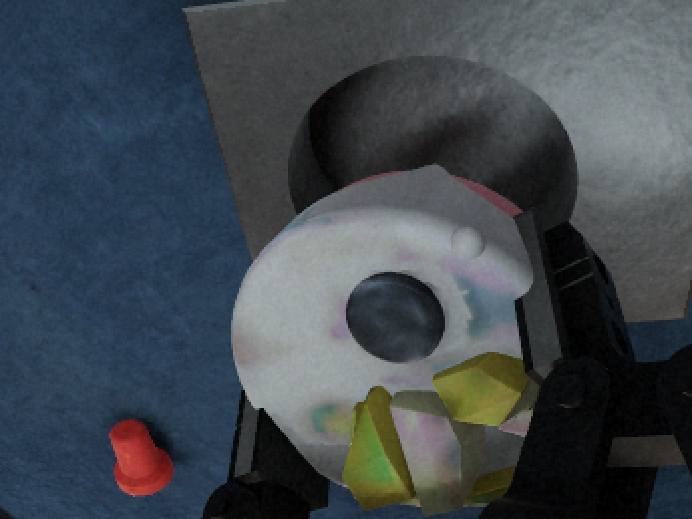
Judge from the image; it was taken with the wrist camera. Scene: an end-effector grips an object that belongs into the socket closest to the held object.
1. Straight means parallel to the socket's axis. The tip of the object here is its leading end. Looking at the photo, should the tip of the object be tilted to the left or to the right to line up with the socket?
To the left.
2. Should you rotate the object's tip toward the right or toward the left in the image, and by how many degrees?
Toward the left, 10°
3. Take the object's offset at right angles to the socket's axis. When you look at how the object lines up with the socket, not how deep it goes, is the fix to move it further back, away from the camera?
No
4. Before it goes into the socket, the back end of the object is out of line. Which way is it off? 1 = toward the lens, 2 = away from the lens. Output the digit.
1
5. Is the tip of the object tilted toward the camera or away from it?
away
